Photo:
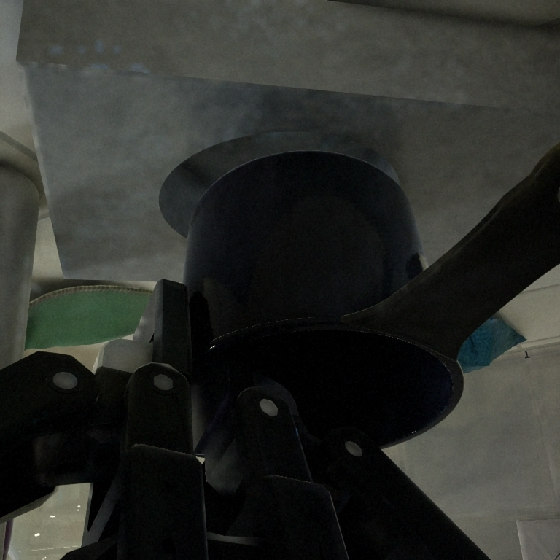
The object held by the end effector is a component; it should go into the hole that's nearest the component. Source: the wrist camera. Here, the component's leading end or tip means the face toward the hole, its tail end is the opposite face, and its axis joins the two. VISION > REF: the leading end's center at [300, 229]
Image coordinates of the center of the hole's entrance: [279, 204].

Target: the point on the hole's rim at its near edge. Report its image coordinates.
[272, 132]
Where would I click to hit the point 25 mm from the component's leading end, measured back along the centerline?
[305, 292]
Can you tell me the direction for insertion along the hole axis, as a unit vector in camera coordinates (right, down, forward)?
[-0.06, -0.92, 0.40]
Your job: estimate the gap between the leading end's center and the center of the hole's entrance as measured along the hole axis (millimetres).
11
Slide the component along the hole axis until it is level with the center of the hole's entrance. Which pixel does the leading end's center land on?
[298, 199]
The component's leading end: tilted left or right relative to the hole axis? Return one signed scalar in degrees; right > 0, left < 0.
1
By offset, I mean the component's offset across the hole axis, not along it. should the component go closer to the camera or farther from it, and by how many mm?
farther from the camera, 2 mm
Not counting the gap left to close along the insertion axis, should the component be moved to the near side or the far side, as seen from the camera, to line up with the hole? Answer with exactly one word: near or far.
far
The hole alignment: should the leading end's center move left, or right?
Left
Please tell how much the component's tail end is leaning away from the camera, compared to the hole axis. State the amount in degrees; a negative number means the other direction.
-14
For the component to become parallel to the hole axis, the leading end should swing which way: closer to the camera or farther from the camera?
Closer
